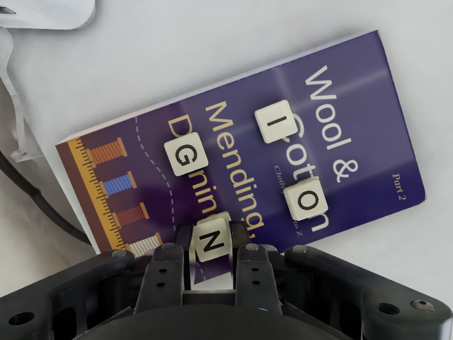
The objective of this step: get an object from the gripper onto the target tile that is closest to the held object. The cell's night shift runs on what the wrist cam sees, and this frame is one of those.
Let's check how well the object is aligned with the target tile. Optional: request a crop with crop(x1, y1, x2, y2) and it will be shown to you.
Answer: crop(130, 190, 240, 300)
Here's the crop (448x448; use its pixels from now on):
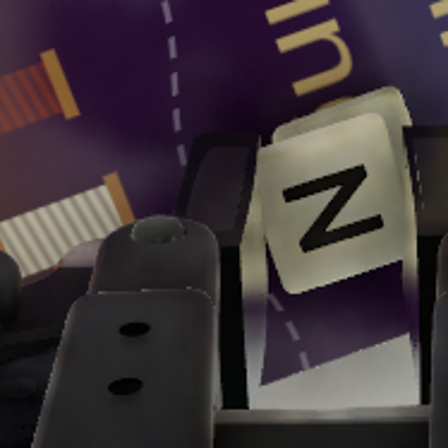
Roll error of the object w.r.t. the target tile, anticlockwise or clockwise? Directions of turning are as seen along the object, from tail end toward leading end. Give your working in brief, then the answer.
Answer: Across its leading end, its midline runs from (264, 220) to (402, 175)
Matched to the target tile, that would run from (265, 223) to (401, 172)
So it's rolled about 2° clockwise
Final answer: Clockwise
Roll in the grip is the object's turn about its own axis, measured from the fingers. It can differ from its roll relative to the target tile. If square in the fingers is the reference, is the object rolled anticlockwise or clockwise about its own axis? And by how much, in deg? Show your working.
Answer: Across its leading end, its midline runs from (264, 220) to (402, 175)
Square in the fingers, that would run from (260, 199) to (405, 196)
So it's rolled about 18° anticlockwise
Final answer: Anticlockwise, 18°
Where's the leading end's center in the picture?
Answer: (333, 197)
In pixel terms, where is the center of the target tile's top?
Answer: (357, 176)
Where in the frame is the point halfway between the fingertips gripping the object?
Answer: (336, 207)
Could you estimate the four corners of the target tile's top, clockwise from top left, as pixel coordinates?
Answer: (267, 137), (398, 88), (445, 215), (316, 263)
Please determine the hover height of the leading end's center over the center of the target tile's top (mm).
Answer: 10.0 mm
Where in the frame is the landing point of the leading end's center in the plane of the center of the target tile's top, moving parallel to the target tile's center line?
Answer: (333, 174)
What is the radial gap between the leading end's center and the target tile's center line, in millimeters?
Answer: 3.3 mm
